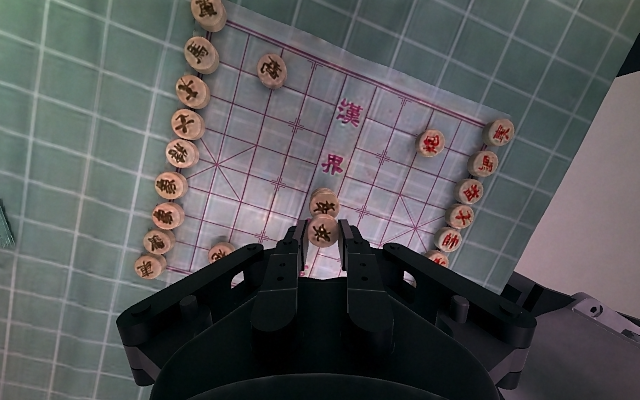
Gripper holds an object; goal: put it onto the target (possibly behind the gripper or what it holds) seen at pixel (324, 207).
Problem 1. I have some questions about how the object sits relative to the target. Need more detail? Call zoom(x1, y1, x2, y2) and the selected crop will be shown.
zoom(280, 170, 380, 270)
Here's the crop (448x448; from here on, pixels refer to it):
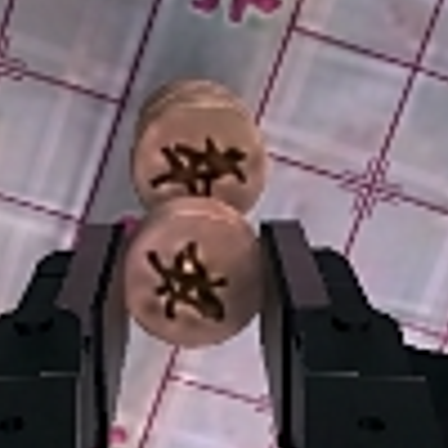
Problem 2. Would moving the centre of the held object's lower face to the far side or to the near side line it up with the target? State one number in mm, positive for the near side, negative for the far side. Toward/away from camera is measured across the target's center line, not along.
14.8
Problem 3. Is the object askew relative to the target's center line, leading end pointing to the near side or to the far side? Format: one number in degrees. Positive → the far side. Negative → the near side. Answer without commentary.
-3
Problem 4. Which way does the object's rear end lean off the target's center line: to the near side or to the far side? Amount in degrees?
3° to the far side
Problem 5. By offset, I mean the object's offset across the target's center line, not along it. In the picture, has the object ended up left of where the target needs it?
Yes
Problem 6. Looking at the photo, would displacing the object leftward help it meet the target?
No
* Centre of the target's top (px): (200, 169)
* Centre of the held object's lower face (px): (193, 260)
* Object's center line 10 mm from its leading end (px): (193, 283)
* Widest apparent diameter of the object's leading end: 140 px
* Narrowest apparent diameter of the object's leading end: 130 px
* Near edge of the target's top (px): (183, 103)
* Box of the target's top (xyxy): [131, 101, 269, 235]
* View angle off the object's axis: 22°
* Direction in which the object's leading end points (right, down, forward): [0.01, -0.24, 0.97]
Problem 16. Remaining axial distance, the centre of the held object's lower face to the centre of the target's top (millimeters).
Hard to tell from nearly end-on: probably 1 to 18 mm. A look from the side would settle it.
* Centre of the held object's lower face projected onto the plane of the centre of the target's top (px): (191, 253)
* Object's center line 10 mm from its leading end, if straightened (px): (197, 279)
